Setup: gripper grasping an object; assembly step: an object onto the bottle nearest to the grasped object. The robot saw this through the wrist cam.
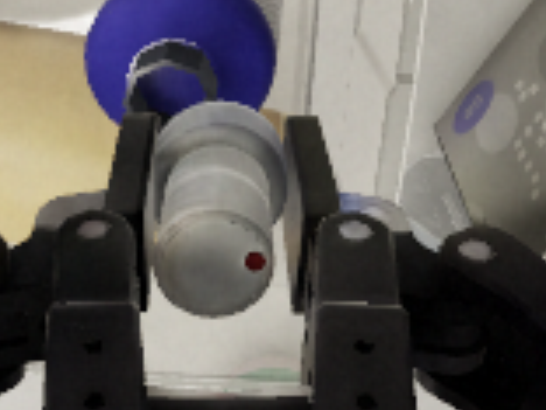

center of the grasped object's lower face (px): [218, 165]
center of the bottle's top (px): [168, 102]
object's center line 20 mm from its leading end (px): [220, 200]
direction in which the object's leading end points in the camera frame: [0.04, -0.16, 0.99]
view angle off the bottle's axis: 27.3 degrees
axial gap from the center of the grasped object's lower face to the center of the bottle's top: 29.5 mm
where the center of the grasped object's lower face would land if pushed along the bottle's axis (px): [223, 101]
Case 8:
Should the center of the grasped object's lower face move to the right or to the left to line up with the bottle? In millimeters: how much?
13.1 mm left
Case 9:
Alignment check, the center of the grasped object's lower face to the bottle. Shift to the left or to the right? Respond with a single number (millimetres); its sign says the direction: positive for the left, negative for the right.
+13.1
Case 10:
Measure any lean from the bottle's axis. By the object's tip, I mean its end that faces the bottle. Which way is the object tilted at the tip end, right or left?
Left
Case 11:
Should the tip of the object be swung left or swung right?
It should be swung right.
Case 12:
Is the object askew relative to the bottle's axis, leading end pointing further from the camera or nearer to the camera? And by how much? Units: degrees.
12.5 degrees further
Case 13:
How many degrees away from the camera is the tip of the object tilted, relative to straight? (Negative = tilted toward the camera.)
12.5°
